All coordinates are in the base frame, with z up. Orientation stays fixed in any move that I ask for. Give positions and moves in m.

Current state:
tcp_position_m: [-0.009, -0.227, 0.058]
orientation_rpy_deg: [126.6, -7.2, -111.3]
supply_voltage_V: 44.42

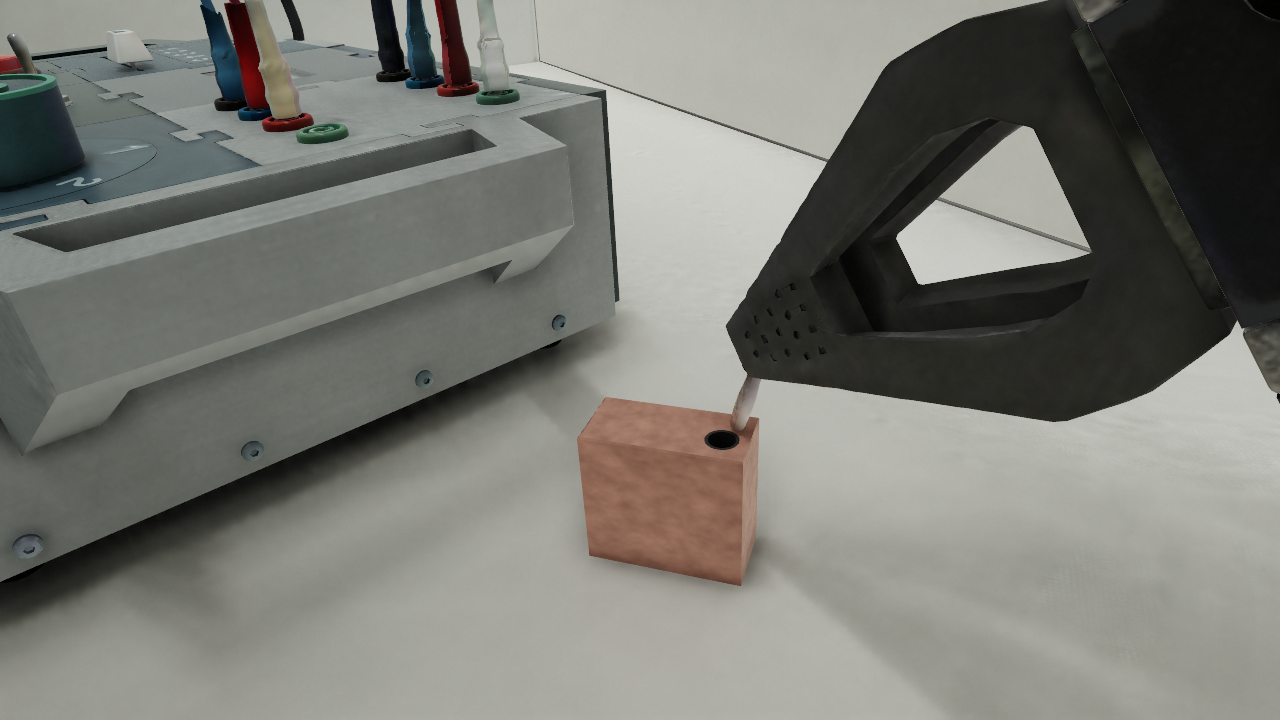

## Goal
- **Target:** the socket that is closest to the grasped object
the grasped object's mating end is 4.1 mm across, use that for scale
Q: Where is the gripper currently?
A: [-0.009, -0.227, 0.058]
